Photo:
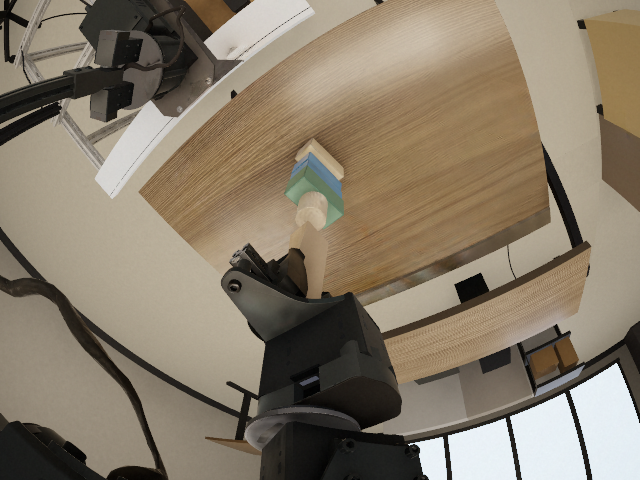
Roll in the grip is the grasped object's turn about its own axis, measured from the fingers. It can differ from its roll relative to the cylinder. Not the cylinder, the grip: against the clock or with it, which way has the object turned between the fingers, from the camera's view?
against
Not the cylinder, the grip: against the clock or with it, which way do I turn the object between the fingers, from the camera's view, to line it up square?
with
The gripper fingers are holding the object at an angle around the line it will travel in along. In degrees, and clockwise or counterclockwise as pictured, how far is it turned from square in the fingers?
6 degrees, counterclockwise
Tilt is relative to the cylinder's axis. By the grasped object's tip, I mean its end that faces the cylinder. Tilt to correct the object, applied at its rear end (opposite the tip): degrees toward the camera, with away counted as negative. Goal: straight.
-13°
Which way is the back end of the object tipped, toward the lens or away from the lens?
Toward the lens
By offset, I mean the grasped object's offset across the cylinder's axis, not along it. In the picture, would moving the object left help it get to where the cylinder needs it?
Yes
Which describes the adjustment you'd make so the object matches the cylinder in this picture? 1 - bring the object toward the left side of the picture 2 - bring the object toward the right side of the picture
1
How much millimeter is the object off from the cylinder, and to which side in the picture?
2.1 mm to the right
